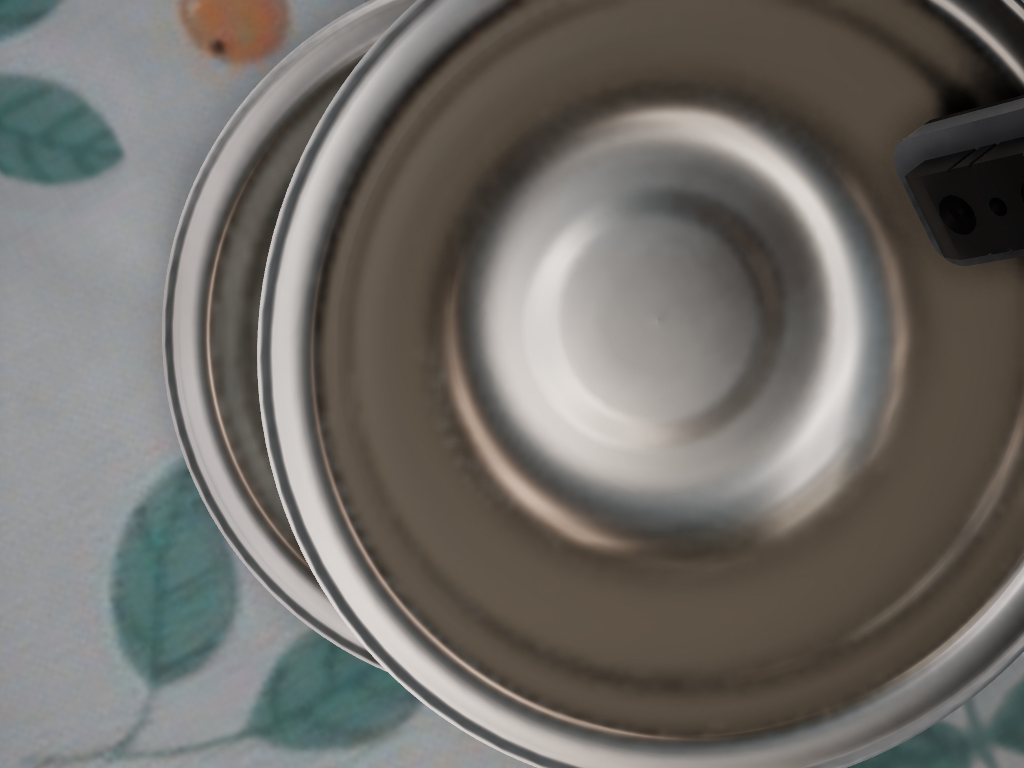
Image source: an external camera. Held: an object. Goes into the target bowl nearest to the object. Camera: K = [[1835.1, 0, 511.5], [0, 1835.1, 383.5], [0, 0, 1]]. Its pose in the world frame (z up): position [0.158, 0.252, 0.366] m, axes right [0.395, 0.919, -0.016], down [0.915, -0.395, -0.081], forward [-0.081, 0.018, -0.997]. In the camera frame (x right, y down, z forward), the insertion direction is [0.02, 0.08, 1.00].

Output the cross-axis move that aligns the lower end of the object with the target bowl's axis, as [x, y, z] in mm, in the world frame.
[-9.0, -18.6, 0.0]

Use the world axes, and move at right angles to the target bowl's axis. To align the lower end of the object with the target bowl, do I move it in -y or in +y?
-y

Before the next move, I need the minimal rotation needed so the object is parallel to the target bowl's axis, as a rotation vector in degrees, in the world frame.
[3, -16, 0]

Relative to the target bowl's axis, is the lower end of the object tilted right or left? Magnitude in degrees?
Left, 9°

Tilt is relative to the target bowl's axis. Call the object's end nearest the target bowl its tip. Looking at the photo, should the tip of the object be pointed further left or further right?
It should be pointed further right.

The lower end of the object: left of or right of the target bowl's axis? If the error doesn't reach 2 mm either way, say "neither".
Right

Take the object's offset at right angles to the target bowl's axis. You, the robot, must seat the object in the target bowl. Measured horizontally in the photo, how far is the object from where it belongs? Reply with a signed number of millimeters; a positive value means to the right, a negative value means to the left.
+21 mm

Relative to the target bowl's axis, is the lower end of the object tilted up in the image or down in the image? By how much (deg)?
Up, 14°

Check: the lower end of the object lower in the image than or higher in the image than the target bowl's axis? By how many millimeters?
Lower, 1 mm

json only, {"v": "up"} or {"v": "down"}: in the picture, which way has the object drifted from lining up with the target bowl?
{"v": "down"}

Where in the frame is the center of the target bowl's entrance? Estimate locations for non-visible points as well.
[533, 325]

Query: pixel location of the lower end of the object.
[655, 318]

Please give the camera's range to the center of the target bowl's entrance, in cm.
32.8 cm

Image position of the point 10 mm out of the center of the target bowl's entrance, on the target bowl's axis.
[533, 319]

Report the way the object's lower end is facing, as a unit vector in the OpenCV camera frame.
[-0.14, -0.16, 0.98]

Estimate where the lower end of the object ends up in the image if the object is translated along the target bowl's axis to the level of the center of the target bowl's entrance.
[649, 330]

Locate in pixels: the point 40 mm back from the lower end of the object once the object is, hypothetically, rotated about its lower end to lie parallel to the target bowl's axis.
[672, 286]

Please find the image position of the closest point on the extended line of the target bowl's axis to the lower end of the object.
[533, 313]
